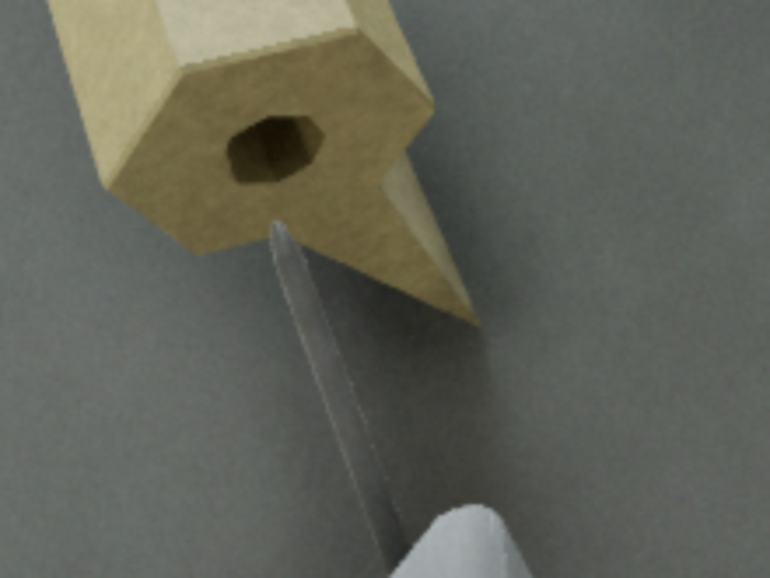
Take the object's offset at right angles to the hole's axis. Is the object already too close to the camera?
Yes
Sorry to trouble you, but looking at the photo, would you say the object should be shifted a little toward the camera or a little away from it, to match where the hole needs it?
away
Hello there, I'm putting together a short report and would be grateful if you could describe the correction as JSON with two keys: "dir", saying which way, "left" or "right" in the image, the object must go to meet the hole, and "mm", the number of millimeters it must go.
{"dir": "right", "mm": 2}
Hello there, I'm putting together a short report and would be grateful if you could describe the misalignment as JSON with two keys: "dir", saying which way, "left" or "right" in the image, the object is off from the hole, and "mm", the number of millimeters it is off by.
{"dir": "left", "mm": 2}
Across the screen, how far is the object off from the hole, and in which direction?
2 mm to the left
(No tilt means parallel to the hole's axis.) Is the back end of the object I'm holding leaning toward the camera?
No.
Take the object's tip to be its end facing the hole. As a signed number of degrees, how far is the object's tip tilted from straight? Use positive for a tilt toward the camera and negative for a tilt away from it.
+14°
